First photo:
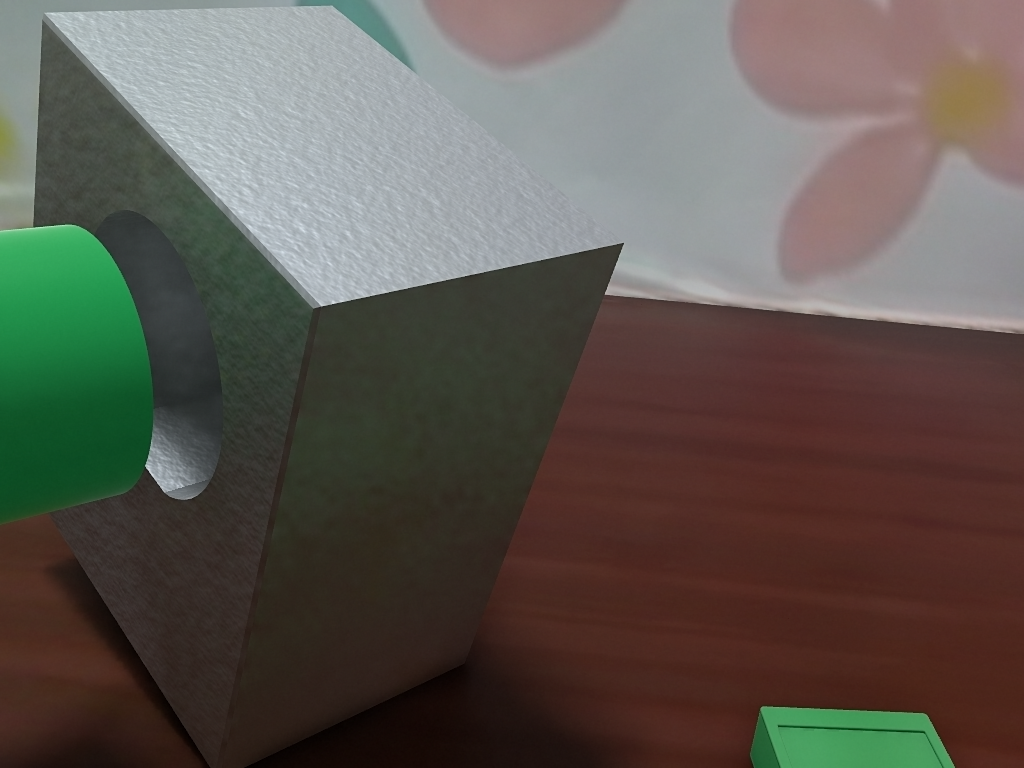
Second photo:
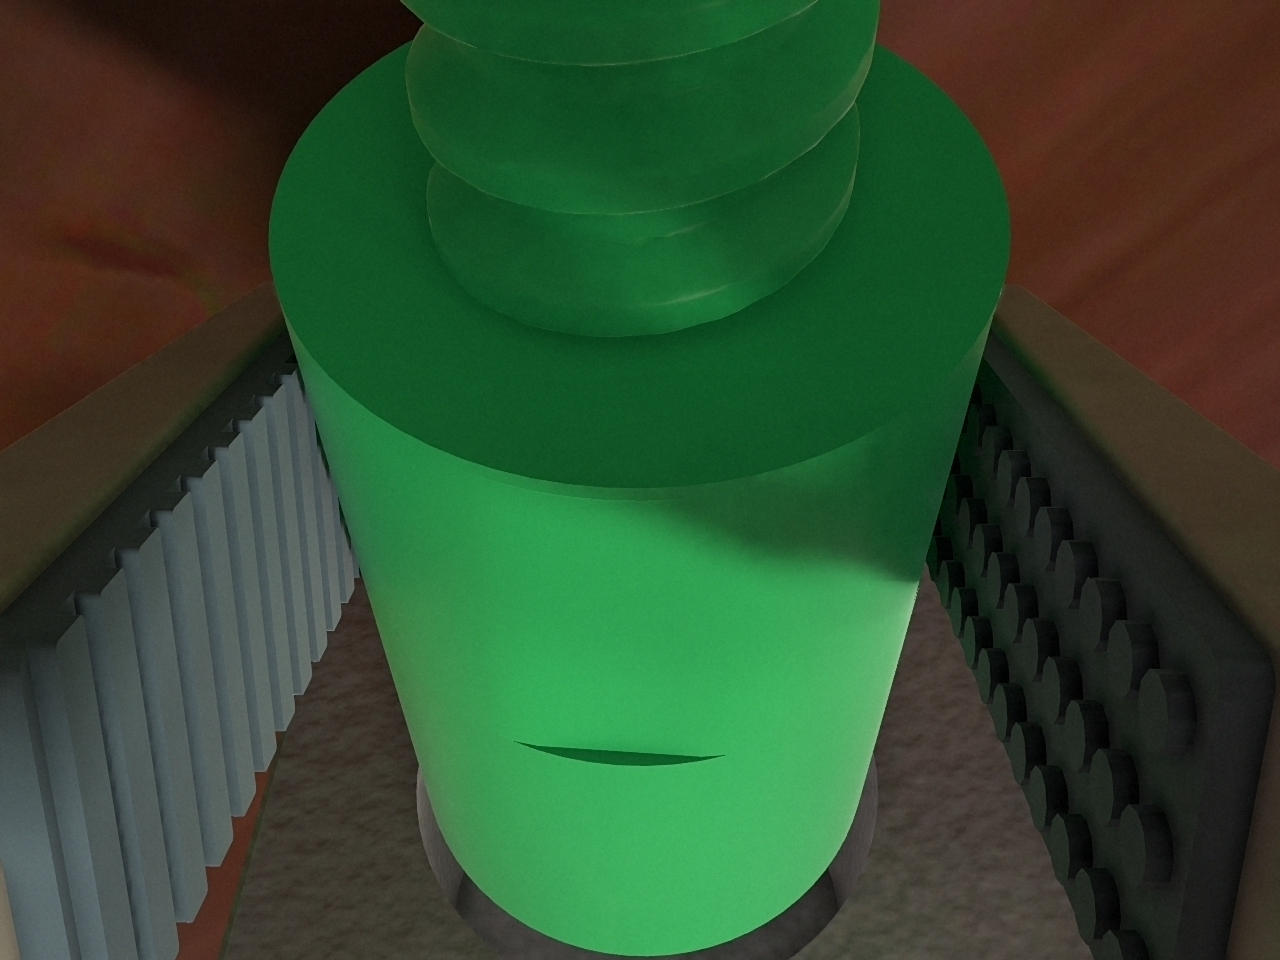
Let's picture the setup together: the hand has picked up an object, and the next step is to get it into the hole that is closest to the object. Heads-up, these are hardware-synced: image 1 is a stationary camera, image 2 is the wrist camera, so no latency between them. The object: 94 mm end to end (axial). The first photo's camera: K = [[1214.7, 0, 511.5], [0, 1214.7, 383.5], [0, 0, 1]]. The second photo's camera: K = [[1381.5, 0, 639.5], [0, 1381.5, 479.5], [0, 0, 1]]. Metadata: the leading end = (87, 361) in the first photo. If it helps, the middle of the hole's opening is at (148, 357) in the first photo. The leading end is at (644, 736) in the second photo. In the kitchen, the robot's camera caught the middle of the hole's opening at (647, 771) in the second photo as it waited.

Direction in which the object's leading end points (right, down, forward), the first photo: [0.73, -0.18, 0.66]
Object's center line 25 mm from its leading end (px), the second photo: (643, 594)
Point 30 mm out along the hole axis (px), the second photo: (647, 600)
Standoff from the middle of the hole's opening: 10.3 mm
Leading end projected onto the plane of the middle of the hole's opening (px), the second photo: (644, 788)
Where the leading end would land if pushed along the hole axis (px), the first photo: (150, 348)
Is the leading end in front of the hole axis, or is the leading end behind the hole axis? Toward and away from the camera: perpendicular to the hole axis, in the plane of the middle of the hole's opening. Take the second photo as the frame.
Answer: In front
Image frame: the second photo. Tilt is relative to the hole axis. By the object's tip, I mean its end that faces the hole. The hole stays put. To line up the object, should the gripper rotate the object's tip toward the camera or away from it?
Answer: Rotate the tip 3° toward the camera.
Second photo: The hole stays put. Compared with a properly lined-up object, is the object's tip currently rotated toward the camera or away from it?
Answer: The tip is rotated 3° away from the camera.
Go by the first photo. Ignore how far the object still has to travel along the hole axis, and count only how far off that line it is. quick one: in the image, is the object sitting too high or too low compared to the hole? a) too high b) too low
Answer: a
